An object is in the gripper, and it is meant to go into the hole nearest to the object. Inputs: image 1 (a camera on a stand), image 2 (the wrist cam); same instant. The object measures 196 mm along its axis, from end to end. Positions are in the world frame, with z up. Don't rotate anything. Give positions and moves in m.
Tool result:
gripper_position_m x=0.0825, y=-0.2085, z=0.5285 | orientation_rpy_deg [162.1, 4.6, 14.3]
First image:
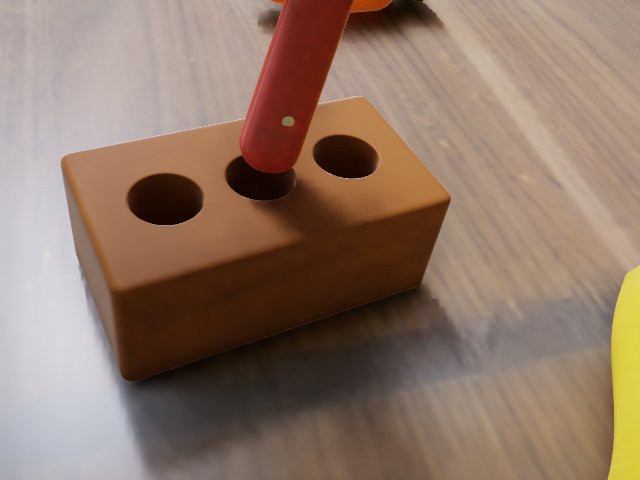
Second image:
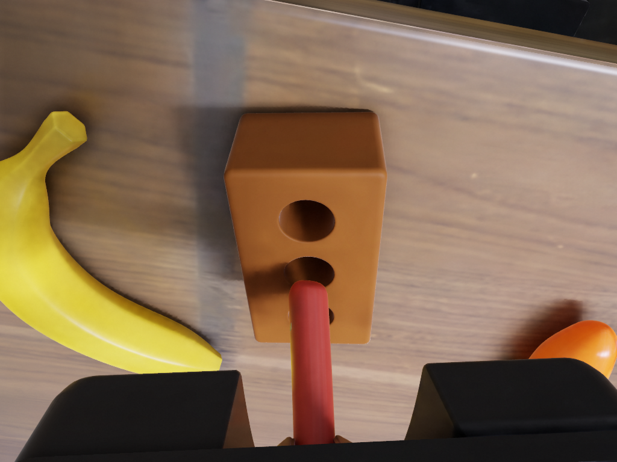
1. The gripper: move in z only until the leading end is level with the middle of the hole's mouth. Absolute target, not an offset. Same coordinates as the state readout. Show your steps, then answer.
Now at x=0.0825, y=-0.2085, z=0.5285
Move by x=0.0000, y=0.0000, z=-0.0048
x: 0.0825 + 0.0000 = 0.0825
y: -0.2085 + 0.0000 = -0.2085
z: 0.5285 - 0.0048 = 0.5237
Answer: x=0.0825, y=-0.2085, z=0.5237

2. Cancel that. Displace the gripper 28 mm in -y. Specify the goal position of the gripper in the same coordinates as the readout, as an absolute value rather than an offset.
x=0.0825, y=-0.2365, z=0.5285

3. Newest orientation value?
[162.1, 4.6, 14.3]
